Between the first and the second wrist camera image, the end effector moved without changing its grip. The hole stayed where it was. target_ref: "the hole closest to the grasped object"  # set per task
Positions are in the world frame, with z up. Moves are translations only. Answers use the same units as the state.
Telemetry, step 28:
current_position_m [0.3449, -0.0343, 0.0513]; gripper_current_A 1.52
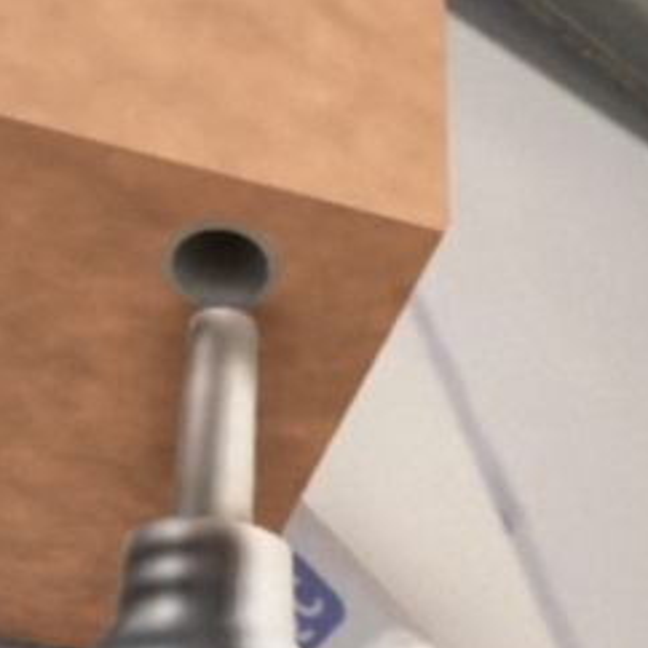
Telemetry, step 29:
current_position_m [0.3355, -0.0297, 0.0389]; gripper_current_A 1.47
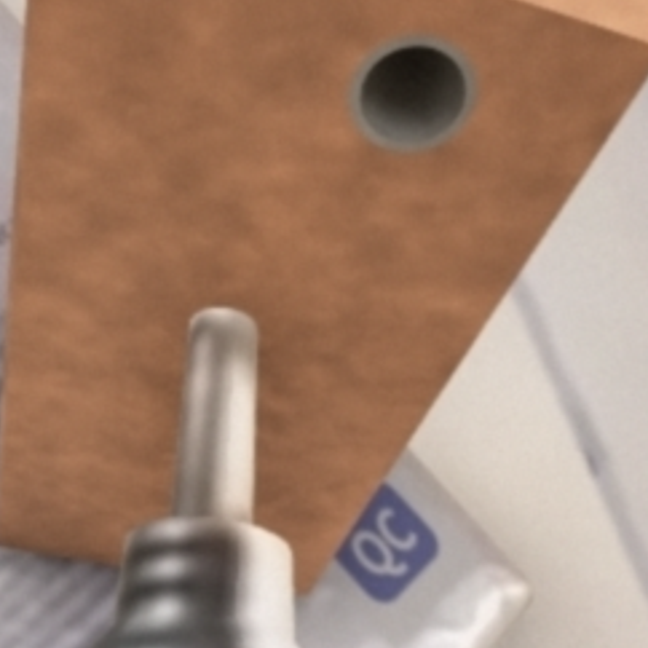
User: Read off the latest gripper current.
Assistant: 1.47 A
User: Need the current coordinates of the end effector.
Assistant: [0.3355, -0.0297, 0.0389]
